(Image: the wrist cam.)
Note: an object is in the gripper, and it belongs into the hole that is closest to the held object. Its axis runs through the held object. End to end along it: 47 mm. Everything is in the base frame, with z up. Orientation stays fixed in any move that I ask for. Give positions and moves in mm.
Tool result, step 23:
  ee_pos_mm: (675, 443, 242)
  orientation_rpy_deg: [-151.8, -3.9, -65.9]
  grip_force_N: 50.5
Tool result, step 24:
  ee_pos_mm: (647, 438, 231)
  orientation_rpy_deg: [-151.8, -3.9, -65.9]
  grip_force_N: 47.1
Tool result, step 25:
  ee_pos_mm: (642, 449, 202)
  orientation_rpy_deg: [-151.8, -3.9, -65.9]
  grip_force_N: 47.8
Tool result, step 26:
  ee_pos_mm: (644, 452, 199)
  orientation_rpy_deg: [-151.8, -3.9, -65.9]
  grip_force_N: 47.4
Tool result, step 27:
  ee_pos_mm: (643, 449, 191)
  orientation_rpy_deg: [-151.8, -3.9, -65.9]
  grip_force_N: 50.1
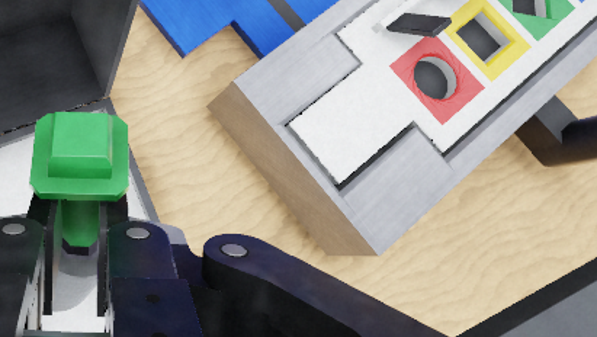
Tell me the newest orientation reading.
[-151.8, -3.9, -65.9]
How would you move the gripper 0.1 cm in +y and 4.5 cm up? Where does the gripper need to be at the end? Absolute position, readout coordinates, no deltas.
(643, 450, 236)
